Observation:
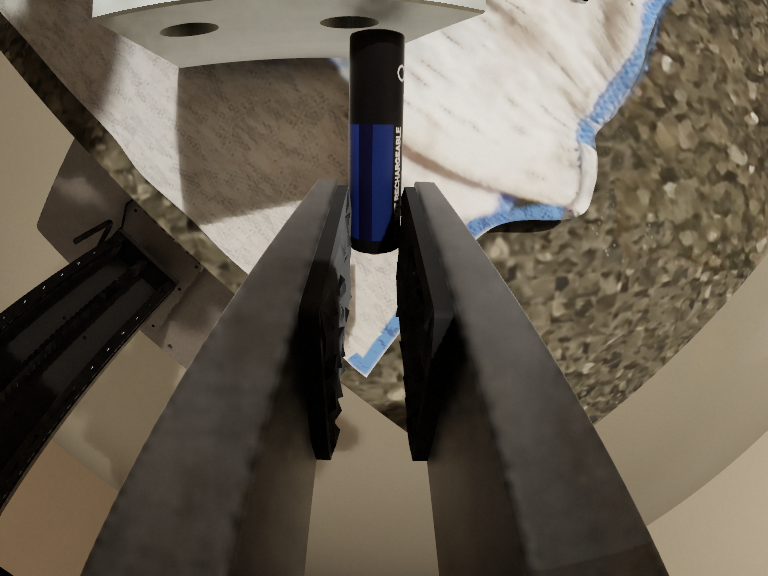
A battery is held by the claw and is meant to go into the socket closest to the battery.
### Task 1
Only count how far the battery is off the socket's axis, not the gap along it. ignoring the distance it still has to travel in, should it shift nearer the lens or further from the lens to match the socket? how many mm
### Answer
further from the lens, 3.0 mm
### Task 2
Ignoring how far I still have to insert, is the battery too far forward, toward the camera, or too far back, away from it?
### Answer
It's too far forward.
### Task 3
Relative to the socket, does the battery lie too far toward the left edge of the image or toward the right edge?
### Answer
It lies too far toward the right edge.
